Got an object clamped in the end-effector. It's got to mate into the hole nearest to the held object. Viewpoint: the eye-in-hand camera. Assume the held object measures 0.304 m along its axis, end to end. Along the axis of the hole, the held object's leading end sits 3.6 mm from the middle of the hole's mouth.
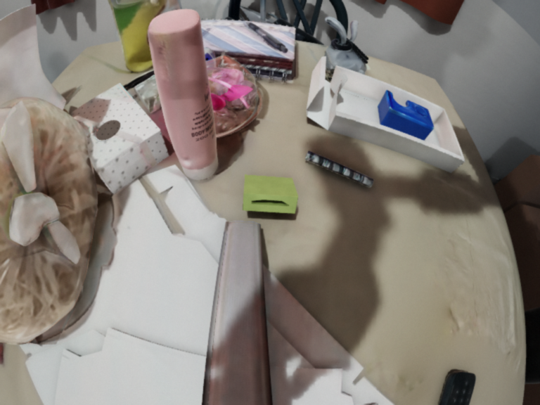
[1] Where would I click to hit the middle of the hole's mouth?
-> (270, 202)
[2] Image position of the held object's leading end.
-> (243, 222)
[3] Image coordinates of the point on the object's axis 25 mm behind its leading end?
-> (242, 239)
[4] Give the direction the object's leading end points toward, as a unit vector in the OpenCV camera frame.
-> [-0.06, -0.46, 0.88]
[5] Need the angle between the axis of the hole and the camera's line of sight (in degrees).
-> 31
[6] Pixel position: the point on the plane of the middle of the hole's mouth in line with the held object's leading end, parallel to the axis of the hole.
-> (243, 220)
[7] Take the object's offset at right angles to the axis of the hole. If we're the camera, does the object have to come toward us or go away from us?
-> toward us
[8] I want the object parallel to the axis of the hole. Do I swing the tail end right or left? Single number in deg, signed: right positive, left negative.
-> 0
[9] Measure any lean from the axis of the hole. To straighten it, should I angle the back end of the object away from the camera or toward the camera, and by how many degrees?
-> Away from the camera, 3 degrees
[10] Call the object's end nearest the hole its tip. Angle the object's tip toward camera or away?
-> toward
